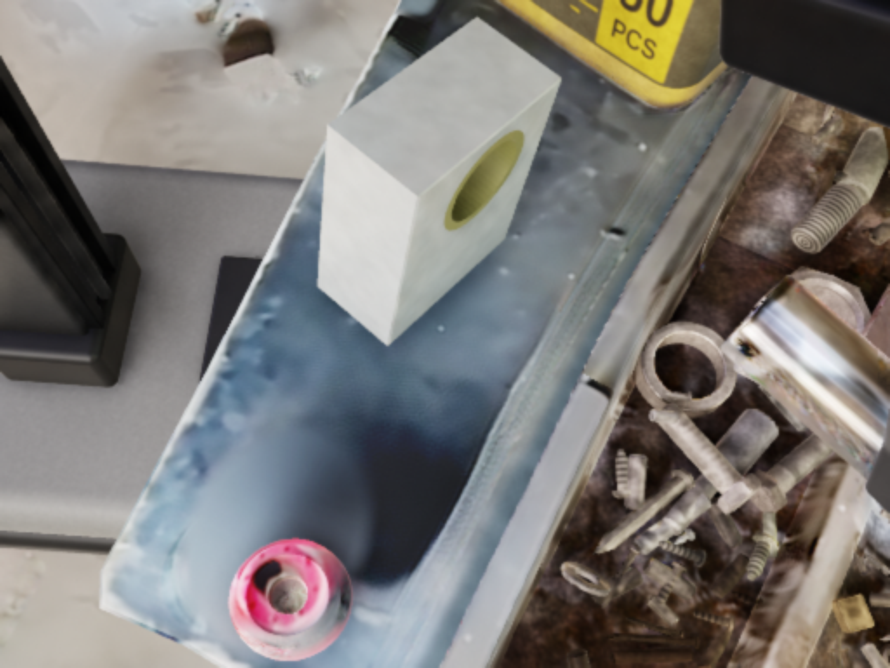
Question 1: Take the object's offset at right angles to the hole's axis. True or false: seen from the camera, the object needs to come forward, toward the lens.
False

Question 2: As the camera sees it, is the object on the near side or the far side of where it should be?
the near side

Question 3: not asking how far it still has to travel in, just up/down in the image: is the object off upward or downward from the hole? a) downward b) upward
b

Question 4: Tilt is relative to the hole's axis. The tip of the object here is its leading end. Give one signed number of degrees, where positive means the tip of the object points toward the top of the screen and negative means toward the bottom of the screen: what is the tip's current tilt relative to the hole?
3.2

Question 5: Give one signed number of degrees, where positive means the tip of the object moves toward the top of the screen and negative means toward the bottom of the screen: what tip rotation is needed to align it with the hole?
-3.2

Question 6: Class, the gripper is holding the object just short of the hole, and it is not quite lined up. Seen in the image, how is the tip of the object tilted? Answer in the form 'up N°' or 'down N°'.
up 3.2°
